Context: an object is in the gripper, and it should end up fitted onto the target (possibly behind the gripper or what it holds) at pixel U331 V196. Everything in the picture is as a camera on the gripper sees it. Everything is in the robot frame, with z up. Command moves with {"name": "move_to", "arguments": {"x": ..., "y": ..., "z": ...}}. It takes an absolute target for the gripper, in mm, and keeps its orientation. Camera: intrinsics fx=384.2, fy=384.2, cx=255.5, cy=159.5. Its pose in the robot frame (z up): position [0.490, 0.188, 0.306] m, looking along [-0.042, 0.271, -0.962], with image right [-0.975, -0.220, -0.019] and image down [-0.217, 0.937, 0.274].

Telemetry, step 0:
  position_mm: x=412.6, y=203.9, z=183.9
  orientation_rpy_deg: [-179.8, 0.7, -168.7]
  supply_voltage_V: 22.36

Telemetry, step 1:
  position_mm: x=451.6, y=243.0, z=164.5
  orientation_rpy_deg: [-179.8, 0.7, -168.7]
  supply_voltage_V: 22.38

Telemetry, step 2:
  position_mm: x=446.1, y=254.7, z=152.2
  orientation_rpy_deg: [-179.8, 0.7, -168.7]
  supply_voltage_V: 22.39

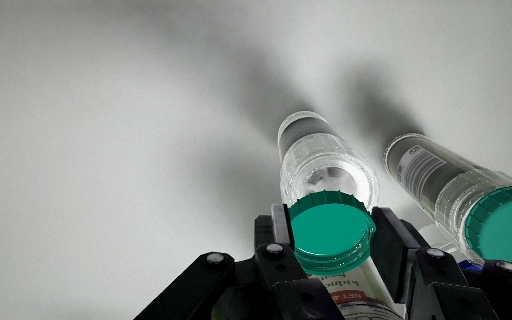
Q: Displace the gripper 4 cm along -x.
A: {"name": "move_to", "arguments": {"x": 406.1, "y": 254.7, "z": 152.2}}
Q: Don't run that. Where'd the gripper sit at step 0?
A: x=412.6, y=203.9, z=183.9
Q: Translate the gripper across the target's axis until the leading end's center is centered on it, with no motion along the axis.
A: {"name": "move_to", "arguments": {"x": 443.4, "y": 245.7, "z": 152.2}}
